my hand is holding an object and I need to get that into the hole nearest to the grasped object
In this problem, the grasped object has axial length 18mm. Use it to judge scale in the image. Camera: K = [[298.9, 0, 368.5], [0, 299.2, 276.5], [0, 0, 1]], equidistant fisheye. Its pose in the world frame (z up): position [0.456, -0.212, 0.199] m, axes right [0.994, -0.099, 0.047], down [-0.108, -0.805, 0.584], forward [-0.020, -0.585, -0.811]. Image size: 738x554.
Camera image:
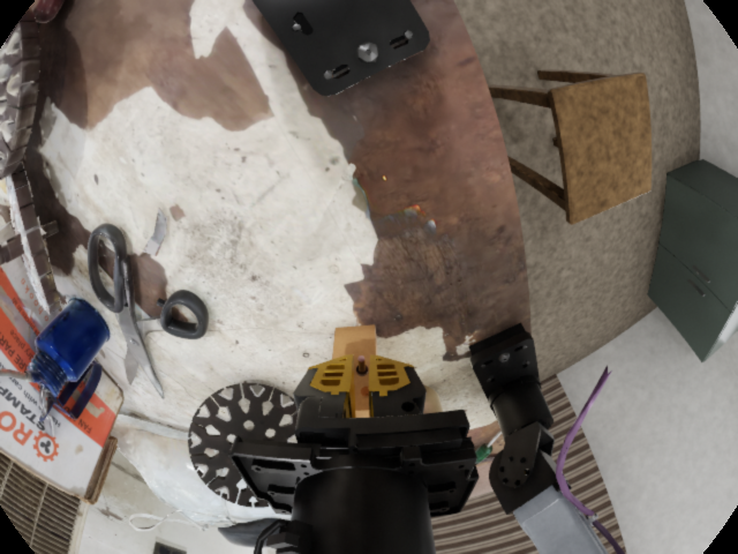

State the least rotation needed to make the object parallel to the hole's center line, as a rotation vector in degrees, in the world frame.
[-10, 0, 4]
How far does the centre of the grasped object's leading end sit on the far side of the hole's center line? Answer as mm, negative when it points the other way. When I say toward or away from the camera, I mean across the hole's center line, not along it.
-2.6
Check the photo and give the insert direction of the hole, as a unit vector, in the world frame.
[0.00, -1.00, 0.00]
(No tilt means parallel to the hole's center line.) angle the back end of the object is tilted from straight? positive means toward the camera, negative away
+10.7°
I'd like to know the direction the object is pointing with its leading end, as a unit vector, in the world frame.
[-0.06, -0.98, -0.18]
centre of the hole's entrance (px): (366, 391)
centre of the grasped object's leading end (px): (362, 371)
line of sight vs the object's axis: 26.0 deg
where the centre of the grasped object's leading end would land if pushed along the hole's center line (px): (366, 394)
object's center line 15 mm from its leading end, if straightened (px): (359, 357)
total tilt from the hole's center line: 10.9 deg
